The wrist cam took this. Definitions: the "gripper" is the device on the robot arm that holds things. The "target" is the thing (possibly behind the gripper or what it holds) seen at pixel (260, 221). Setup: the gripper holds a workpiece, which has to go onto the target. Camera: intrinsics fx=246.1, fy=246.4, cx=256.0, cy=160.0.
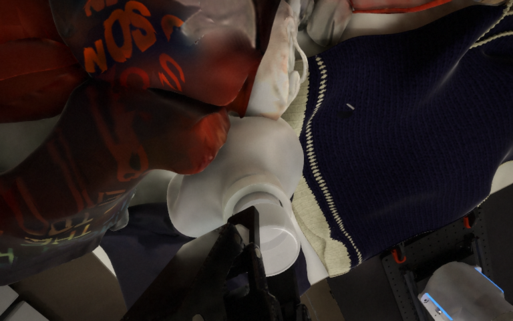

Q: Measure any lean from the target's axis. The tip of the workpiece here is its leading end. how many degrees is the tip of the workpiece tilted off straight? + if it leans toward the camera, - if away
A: +3°
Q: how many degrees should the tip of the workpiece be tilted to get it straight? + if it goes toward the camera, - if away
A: -3°
